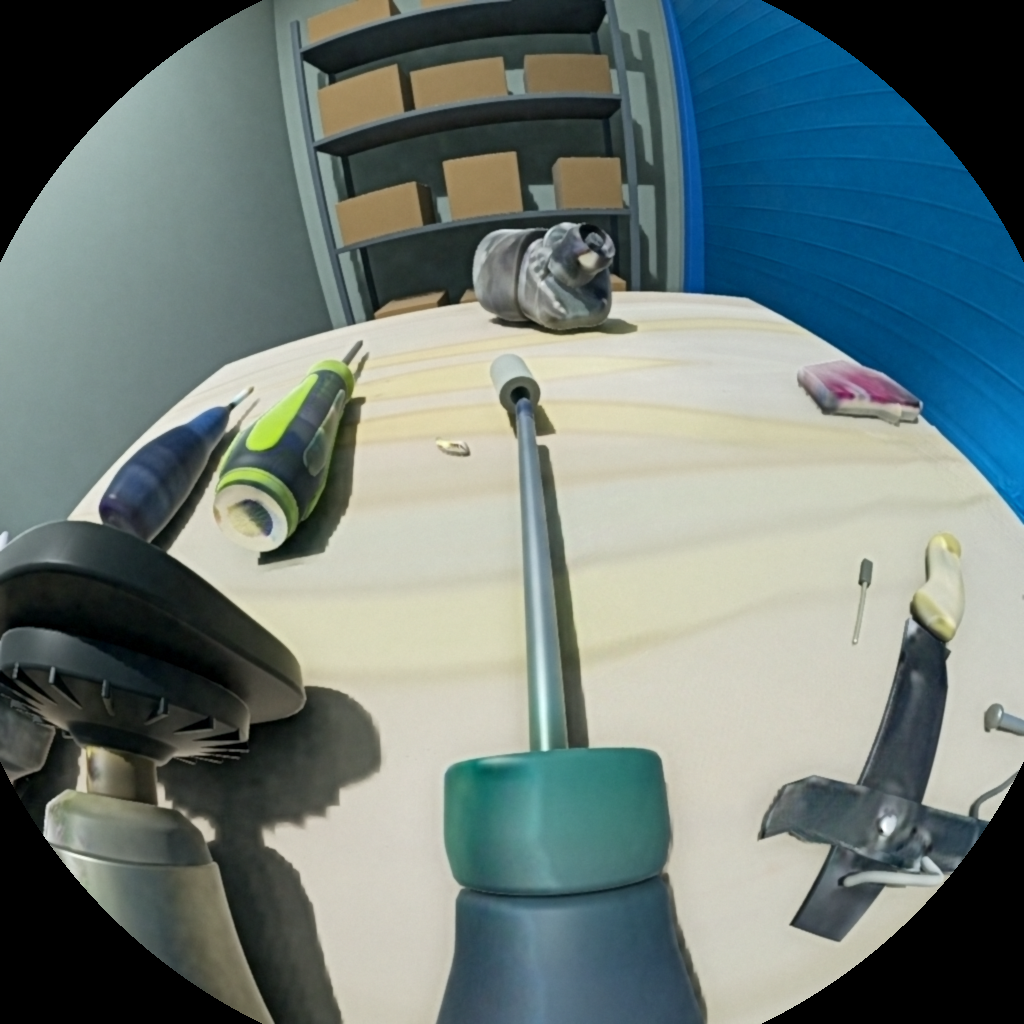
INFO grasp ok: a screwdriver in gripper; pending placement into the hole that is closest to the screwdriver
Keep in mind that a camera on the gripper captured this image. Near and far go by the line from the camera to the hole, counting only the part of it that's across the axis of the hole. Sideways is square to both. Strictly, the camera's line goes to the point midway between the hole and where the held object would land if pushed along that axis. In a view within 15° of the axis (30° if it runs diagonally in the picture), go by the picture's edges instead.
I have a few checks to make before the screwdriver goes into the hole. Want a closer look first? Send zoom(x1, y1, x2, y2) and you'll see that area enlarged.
zoom(480, 360, 580, 460)
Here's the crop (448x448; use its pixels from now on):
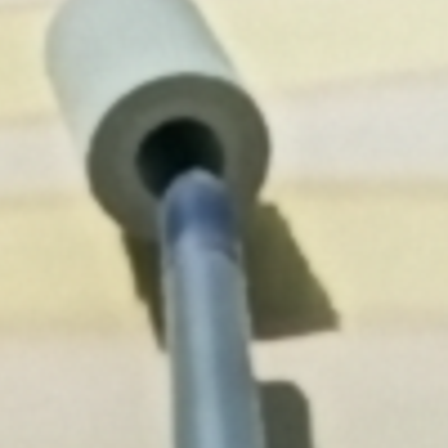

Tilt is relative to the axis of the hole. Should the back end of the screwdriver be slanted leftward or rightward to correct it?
It should be slanted rightward.

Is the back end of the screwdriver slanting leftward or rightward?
It slants leftward.

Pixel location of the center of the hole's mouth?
(180, 159)

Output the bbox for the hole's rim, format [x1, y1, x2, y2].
[134, 117, 225, 200]

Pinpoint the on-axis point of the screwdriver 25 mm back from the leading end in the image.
(209, 358)

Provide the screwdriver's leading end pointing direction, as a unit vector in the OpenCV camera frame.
[-0.01, -0.67, 0.74]

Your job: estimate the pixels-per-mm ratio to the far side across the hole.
11.2

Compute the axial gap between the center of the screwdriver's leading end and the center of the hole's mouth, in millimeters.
5.8 mm

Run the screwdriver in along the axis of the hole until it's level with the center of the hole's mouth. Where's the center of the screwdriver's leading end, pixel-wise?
(180, 159)
